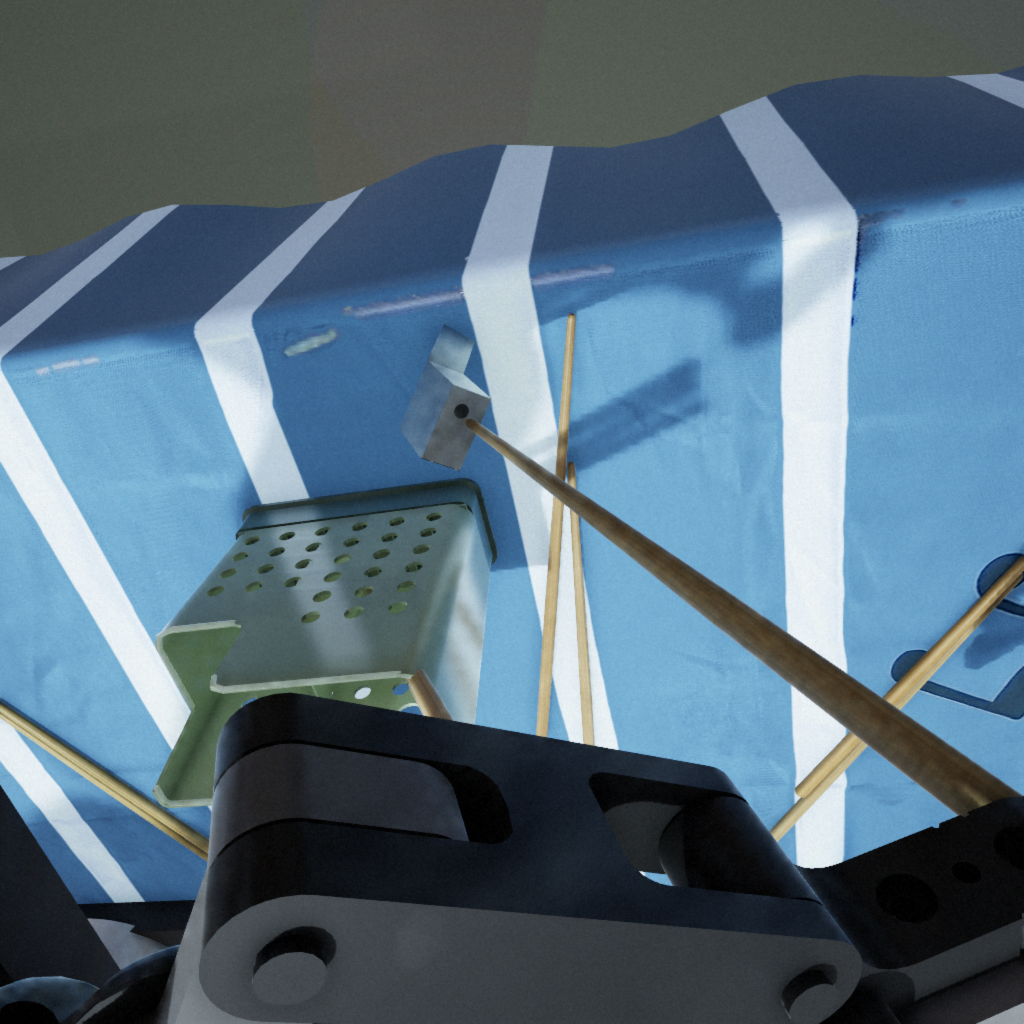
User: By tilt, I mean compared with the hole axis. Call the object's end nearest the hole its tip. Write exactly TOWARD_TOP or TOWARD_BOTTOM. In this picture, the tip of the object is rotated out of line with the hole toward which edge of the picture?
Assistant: TOWARD_BOTTOM

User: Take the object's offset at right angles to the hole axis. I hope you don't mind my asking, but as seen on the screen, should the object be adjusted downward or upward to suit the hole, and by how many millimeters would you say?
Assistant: Upward, 3.7 mm

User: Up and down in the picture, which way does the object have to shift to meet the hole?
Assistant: Up

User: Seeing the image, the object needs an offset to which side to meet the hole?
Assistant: The left

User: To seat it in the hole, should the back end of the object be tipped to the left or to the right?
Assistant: left
